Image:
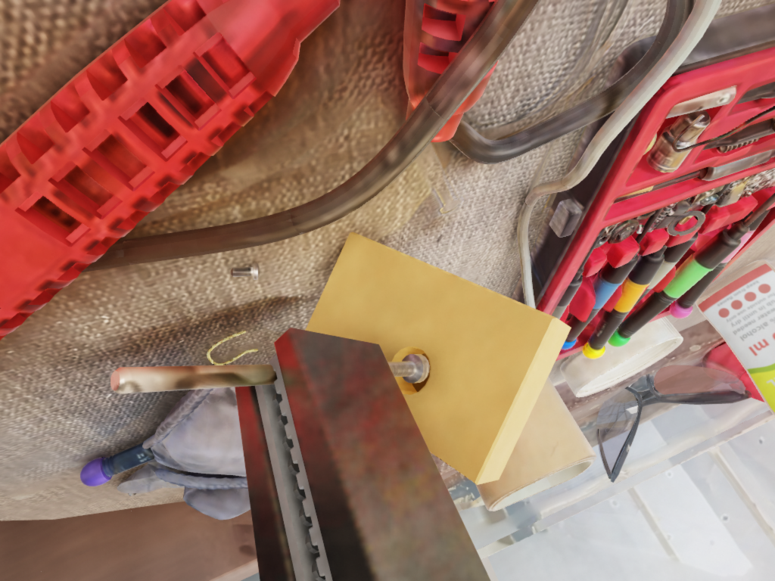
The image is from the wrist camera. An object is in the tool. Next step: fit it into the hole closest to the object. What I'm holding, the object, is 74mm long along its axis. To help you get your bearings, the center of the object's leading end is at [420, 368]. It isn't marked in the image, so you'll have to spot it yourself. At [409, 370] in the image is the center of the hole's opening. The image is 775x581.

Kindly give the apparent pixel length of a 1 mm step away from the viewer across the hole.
3.2
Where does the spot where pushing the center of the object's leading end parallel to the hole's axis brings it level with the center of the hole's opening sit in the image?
[431, 370]
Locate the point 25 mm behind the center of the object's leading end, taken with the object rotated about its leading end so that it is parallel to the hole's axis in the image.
[362, 357]
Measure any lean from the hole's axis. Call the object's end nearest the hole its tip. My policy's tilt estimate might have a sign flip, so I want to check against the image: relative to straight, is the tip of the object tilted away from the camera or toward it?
The tip is tilted toward the camera.
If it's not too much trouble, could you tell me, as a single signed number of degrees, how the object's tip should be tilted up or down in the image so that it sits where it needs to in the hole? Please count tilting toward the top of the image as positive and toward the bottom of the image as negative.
-7.5°
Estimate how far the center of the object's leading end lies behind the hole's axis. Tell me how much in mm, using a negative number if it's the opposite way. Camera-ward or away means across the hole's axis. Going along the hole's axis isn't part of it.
-6
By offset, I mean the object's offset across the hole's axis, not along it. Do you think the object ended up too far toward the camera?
Yes
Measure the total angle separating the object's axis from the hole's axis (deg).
8.6
